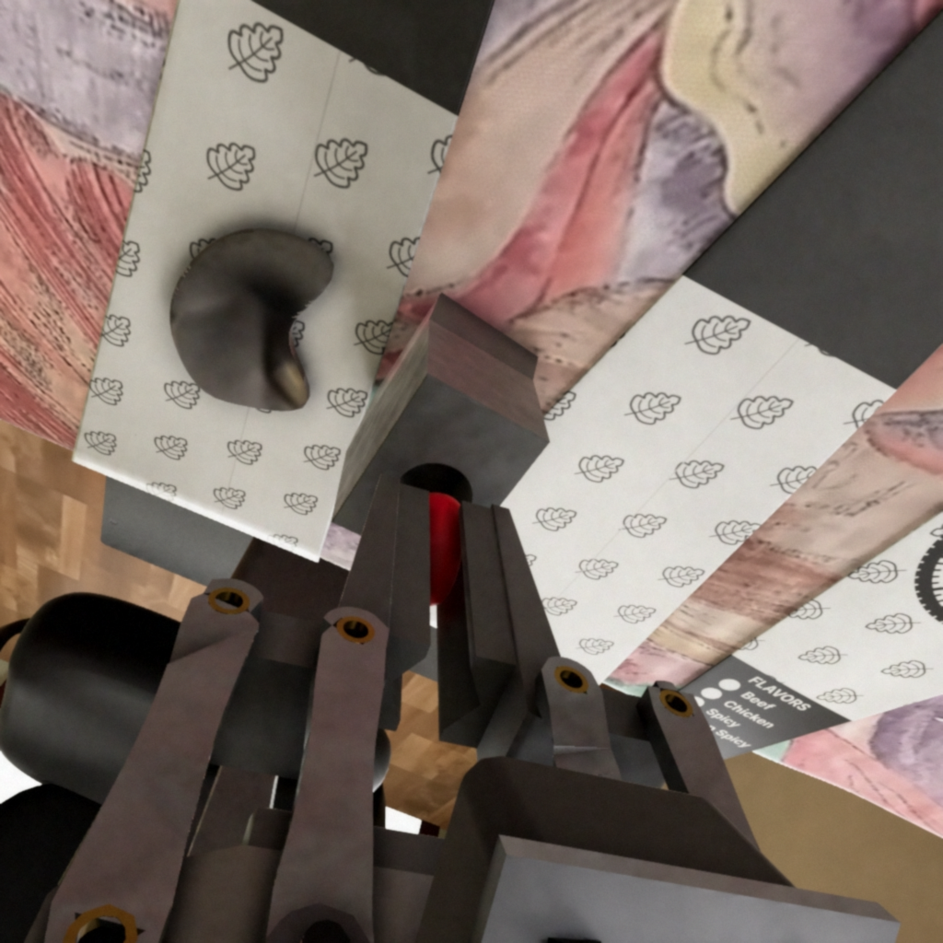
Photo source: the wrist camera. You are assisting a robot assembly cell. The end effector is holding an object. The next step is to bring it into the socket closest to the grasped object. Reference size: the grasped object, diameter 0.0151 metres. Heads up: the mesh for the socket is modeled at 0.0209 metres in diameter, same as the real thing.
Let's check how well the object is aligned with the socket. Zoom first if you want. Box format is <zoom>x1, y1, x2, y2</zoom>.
<zoom>290, 410, 500, 620</zoom>
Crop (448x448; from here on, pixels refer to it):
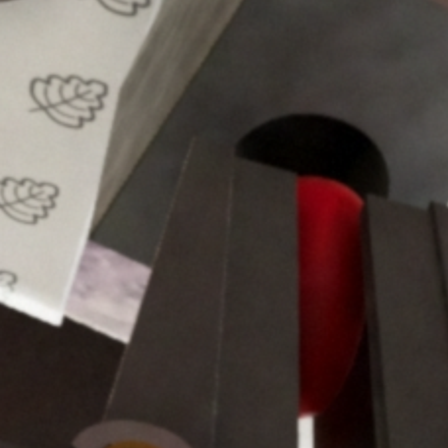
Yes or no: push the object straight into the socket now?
Yes. It's lined up and straight, so guide it straight in.
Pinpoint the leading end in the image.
(309, 227)
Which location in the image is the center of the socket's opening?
(306, 185)
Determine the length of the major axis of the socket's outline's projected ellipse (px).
168
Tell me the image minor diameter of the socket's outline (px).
139
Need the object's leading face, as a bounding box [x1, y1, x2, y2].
[245, 174, 371, 278]
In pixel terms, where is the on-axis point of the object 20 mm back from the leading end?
(305, 333)
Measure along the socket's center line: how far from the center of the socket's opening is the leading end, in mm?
10.0 mm
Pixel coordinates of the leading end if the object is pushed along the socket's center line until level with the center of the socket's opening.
(309, 181)
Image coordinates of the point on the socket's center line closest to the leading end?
(305, 231)
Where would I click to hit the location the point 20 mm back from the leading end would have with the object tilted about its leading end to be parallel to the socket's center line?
(308, 334)
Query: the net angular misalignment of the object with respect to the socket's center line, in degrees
1.1
